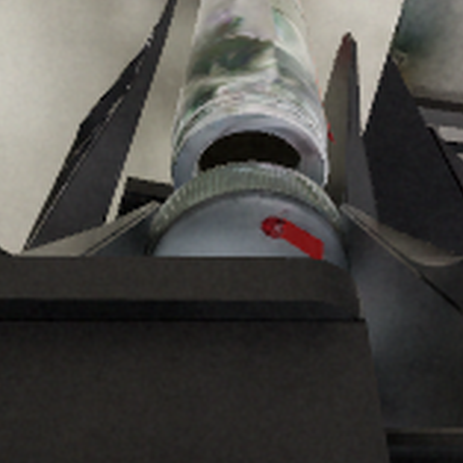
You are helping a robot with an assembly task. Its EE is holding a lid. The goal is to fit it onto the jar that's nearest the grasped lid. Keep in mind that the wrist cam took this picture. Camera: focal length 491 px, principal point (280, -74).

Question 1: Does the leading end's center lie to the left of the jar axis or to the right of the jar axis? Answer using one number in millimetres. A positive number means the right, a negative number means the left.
-0.6

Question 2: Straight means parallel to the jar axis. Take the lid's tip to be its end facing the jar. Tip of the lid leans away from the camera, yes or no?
Yes

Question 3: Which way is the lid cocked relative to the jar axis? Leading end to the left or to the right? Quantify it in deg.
1 deg left

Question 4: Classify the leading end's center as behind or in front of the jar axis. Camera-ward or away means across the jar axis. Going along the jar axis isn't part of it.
Behind

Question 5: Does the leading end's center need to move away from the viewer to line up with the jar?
No

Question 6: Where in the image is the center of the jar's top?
(249, 178)

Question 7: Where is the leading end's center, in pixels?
(247, 249)

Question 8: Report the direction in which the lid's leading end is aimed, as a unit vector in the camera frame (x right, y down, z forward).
[-0.08, -0.17, 0.98]

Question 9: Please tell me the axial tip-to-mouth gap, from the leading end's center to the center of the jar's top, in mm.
15.0

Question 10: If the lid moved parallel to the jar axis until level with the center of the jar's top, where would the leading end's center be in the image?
(247, 202)

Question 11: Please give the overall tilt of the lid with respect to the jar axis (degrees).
7
